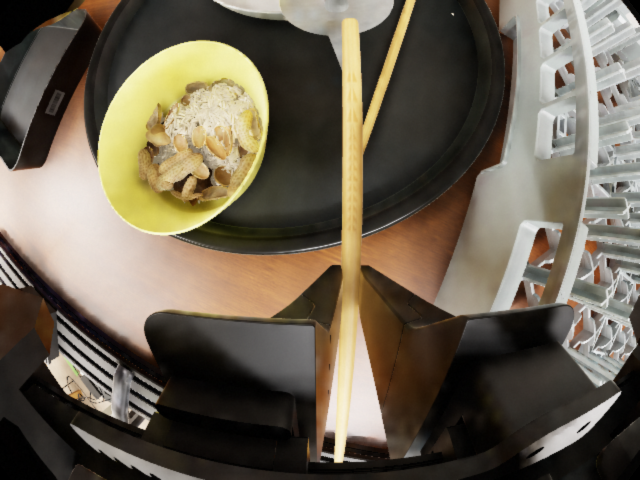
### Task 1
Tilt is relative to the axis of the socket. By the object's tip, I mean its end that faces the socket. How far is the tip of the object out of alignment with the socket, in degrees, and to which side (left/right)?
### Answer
2 degrees, right

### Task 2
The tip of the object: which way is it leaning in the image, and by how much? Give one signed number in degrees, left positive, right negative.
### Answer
-2°

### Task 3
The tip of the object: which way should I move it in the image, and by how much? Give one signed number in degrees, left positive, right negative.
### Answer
2°

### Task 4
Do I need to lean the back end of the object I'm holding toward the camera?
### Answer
Yes.

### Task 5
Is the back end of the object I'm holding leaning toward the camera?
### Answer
No.

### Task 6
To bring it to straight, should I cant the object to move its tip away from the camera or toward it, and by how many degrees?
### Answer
Tip away from the camera, 5°

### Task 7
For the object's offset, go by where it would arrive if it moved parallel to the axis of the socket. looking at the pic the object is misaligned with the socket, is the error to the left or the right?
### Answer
to the right
